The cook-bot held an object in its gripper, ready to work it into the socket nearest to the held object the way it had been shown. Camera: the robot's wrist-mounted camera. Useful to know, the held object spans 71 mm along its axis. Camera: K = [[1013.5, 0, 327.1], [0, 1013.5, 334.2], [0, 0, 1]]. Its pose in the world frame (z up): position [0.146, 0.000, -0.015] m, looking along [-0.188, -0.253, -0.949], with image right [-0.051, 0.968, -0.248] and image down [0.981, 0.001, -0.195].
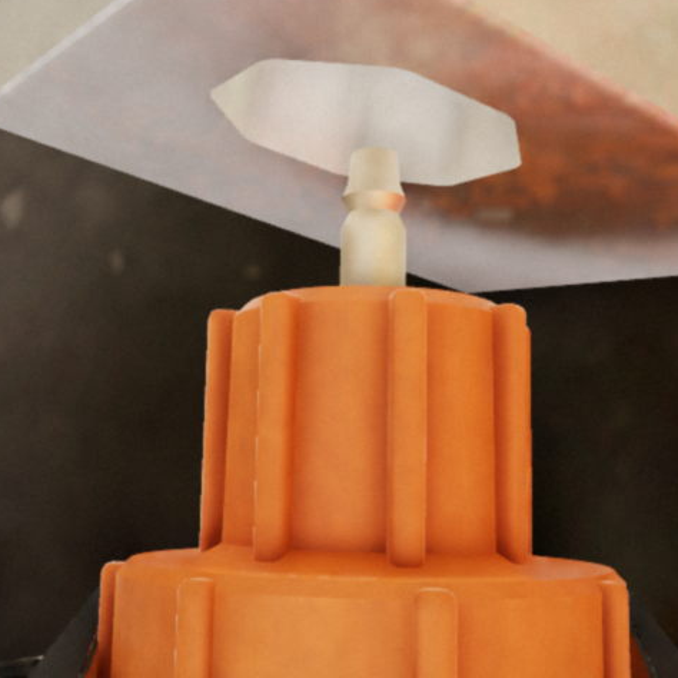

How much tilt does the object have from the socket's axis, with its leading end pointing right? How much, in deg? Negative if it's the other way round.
-9
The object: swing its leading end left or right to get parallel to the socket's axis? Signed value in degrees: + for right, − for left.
9
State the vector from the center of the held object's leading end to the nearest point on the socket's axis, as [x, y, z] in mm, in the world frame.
[-0.3, -2.5, -3.2]
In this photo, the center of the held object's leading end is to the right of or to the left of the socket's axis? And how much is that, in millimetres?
Right, 1.5 mm
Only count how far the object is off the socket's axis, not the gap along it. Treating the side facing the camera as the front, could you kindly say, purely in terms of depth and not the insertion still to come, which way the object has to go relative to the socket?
Toward the back
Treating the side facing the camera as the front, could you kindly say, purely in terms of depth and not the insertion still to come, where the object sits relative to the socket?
In front of it
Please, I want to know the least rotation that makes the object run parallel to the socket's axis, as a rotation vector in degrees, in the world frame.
[0, -3, -9]
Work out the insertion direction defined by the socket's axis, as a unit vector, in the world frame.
[-0.99, 0.14, 0.00]
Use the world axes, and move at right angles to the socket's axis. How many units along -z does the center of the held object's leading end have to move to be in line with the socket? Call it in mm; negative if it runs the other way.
3.2
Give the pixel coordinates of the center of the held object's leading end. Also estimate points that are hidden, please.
(374, 155)
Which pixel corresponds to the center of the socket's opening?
(367, 130)
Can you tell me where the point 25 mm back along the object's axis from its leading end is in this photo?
(371, 344)
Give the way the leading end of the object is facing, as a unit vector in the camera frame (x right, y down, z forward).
[0.02, -0.99, 0.15]
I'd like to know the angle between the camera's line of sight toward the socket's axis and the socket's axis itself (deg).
70°
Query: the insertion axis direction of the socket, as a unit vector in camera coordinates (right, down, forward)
[0.18, -0.97, 0.15]
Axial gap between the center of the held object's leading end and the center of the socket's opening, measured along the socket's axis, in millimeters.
4.5 mm
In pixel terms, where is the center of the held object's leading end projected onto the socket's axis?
(361, 162)
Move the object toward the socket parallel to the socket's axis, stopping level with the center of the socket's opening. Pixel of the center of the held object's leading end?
(380, 122)
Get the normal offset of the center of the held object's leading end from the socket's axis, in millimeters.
4.0 mm
